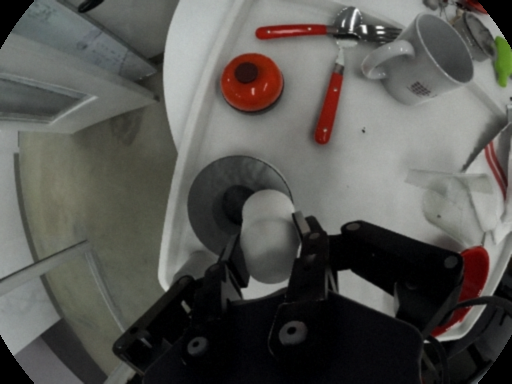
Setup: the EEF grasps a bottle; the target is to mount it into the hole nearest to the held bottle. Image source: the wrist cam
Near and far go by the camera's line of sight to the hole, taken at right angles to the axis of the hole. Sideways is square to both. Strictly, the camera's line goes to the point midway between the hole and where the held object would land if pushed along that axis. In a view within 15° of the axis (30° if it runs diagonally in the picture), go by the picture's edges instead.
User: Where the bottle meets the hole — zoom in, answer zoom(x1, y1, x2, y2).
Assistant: zoom(190, 120, 370, 300)
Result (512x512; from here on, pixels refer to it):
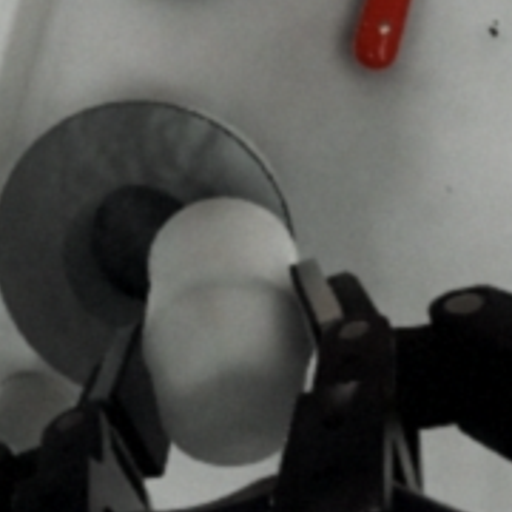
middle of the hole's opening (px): (135,261)
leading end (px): (223,266)
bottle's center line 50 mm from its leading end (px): (229,365)
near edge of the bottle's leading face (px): (262,206)
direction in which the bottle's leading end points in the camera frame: [0.03, -0.33, 0.94]
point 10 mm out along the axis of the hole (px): (127,269)

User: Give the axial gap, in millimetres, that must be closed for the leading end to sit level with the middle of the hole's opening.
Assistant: Unclear from this far: roughly 0 to 11 mm. A closer look would help.
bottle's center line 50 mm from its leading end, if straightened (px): (207,325)
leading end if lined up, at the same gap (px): (131,265)
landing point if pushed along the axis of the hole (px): (224,262)

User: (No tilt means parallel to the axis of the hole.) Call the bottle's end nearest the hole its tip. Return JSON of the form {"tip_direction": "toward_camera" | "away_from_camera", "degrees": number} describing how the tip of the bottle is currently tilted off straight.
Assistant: {"tip_direction": "toward_camera", "degrees": 7}

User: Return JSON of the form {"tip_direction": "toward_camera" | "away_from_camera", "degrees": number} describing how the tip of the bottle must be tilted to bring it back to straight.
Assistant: {"tip_direction": "away_from_camera", "degrees": 7}

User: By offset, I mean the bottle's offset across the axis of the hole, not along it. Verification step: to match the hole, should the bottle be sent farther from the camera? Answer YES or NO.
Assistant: YES

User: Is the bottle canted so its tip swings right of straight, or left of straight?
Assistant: Left

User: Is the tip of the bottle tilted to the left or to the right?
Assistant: The tip is tilted to the left.

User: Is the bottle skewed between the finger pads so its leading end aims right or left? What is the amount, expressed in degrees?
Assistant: 0°
